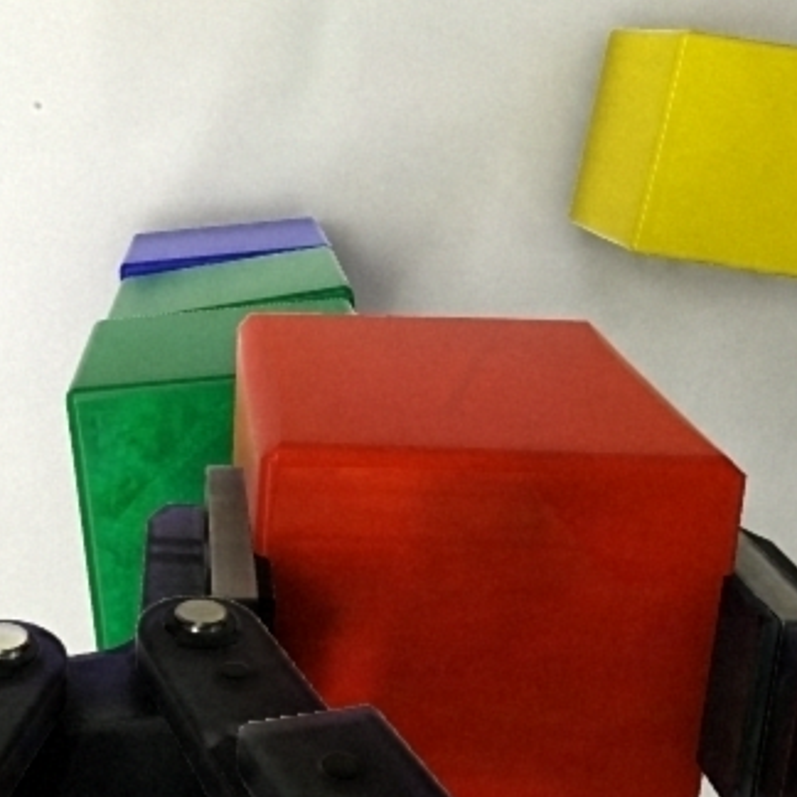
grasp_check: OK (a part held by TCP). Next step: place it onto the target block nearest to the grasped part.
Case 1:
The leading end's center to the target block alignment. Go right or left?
left

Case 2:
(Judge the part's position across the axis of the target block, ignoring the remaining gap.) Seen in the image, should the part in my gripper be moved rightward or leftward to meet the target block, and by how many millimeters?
Leftward, 25.9 mm

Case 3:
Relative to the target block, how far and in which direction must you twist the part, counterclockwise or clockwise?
Twist it 7° counterclockwise.

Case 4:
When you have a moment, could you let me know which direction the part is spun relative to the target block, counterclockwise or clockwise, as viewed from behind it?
Clockwise

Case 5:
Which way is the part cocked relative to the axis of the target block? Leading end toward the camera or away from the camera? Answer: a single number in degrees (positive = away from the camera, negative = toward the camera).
-5

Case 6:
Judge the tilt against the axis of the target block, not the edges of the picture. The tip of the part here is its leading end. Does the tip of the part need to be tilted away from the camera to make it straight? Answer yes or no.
yes

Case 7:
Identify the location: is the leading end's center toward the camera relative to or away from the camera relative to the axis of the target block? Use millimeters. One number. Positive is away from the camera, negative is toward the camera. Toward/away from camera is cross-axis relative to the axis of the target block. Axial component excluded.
-6.8

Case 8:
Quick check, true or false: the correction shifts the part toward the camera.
False
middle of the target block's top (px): [238, 530]
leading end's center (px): [404, 477]
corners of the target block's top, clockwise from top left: [63, 390], [385, 361], [409, 667], [100, 687]
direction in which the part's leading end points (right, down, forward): [0.06, -0.26, 0.96]
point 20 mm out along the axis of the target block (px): [241, 584]
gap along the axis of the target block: 9.7 mm
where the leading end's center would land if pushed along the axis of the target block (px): [394, 455]
